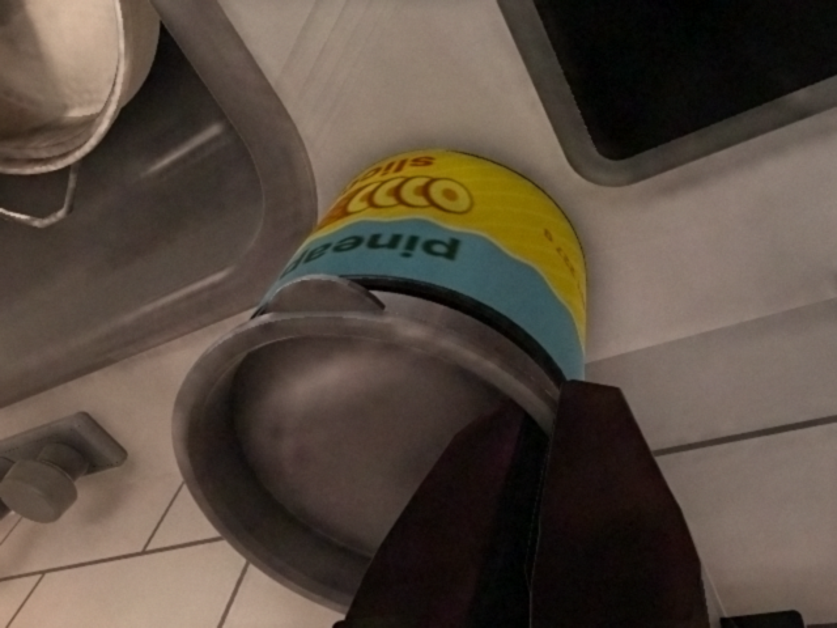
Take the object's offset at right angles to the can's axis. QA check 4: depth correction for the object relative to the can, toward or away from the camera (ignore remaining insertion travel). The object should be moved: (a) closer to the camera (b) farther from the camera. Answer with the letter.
b
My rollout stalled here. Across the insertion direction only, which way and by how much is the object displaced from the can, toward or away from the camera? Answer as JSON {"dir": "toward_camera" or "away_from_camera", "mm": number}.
{"dir": "toward_camera", "mm": 4.5}
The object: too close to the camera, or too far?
Too close
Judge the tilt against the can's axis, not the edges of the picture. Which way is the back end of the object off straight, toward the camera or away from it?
Toward the camera, by 3.0°.
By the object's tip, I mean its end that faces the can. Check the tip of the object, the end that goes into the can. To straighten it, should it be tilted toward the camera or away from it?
Toward the camera
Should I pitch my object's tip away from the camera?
No.
